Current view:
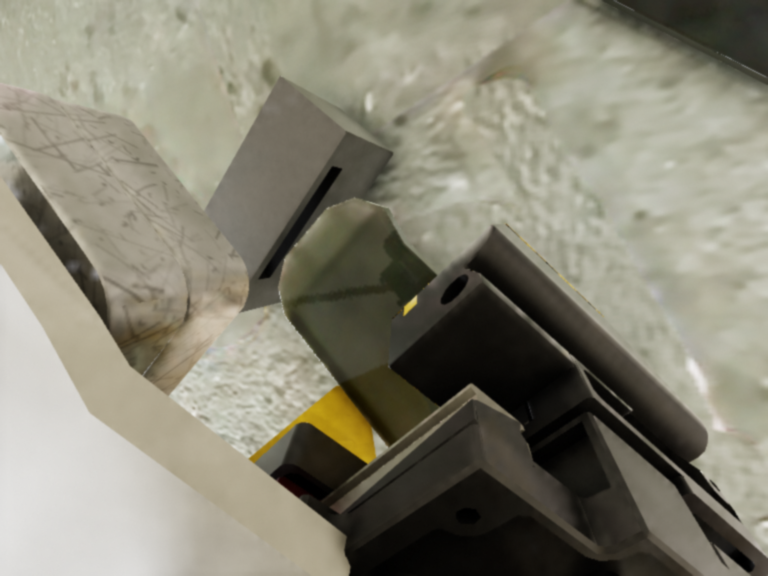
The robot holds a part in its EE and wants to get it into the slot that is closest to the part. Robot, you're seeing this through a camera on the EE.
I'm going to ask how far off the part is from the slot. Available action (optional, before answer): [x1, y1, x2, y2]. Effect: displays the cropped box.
[210, 40, 530, 360]
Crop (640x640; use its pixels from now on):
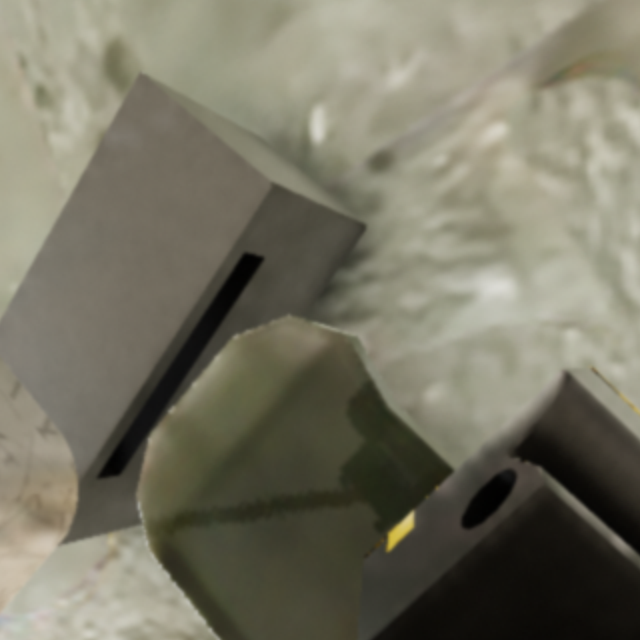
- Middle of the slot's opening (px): [177, 372]
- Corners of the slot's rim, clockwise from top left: [244, 251], [265, 257], [119, 475], [95, 479]
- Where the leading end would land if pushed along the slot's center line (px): [167, 364]
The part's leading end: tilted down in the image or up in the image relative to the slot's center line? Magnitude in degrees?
Up, 5 degrees
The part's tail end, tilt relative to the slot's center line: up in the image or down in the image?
Down
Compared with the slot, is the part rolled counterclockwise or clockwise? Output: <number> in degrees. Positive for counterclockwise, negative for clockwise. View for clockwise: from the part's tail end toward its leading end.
+1
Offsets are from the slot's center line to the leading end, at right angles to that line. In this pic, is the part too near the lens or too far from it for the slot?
Too near
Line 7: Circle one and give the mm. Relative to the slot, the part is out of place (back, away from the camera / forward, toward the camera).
Forward, toward the camera, 5.3 mm
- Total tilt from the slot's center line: 6 degrees
